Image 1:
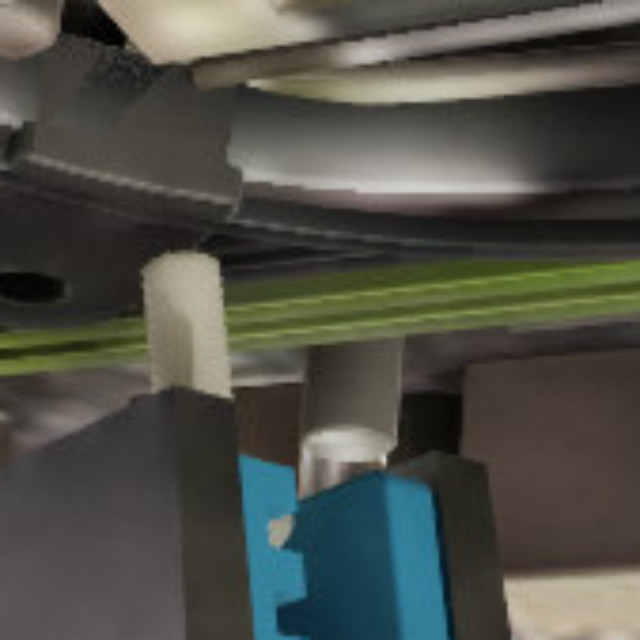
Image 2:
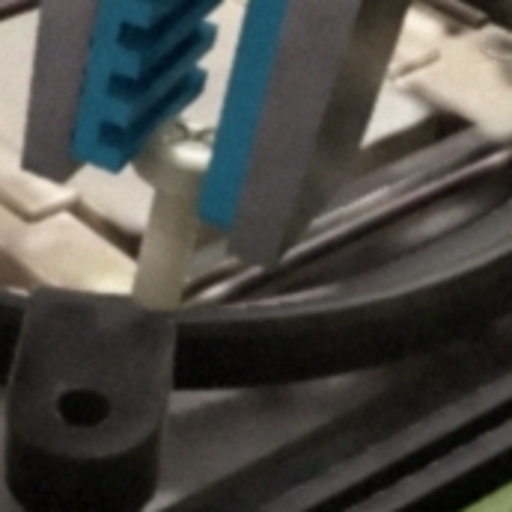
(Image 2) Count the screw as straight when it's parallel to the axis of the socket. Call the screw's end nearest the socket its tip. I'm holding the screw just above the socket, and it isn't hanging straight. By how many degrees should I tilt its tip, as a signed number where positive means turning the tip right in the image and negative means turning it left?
8°
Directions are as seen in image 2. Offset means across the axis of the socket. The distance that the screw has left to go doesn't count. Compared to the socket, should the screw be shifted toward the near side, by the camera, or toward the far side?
Toward the near side, 11 mm.
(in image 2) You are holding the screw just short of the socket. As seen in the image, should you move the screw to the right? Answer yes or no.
No
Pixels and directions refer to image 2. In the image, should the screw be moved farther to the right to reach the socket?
No
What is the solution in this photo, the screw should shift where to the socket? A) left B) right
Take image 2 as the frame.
A
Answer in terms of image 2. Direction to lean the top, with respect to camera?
Toward the camera.
